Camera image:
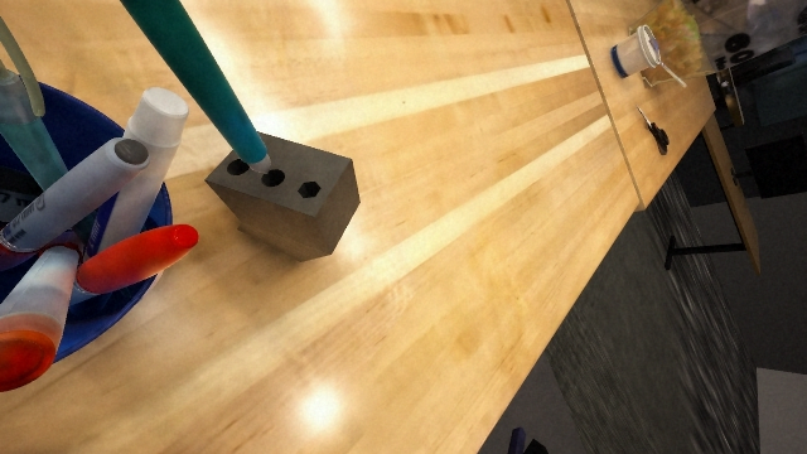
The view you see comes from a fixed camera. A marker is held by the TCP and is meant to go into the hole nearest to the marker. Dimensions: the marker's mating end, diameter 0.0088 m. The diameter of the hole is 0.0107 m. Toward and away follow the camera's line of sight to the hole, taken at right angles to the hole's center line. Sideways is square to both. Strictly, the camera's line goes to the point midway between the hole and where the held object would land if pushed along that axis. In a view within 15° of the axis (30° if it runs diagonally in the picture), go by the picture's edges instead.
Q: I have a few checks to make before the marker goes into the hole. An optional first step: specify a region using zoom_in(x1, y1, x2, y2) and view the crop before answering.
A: zoom_in(170, 80, 300, 210)
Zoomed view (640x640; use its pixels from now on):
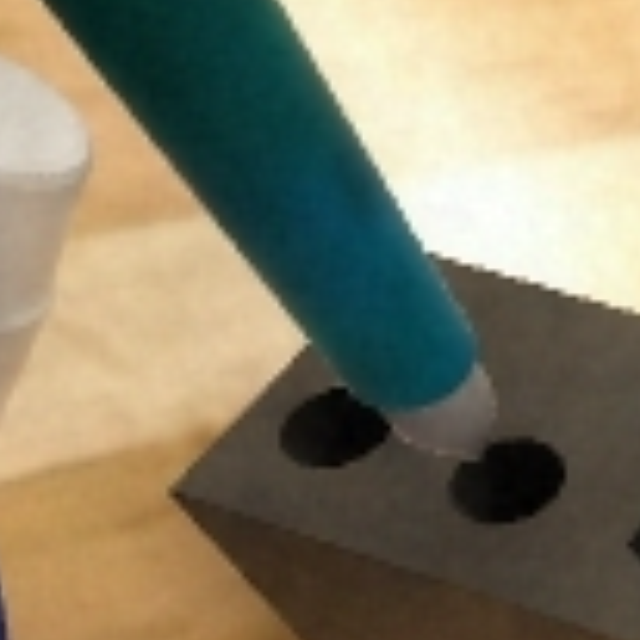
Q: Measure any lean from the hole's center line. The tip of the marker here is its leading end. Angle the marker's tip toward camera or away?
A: toward
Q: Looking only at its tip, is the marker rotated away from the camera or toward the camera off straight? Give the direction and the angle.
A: Away from the camera, 9°
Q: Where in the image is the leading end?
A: (477, 457)
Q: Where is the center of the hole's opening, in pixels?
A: (507, 480)
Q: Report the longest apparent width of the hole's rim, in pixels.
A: 118
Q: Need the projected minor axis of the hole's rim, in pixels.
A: 81
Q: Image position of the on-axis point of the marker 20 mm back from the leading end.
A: (381, 316)
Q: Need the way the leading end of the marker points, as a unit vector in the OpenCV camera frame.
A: [-0.07, 0.37, 0.93]
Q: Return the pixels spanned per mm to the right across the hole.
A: 11.2
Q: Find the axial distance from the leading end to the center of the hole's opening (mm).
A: 5.2
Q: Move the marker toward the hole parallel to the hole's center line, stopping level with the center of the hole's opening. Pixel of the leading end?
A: (498, 494)
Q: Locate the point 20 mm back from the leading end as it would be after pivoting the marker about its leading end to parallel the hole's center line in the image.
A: (376, 285)
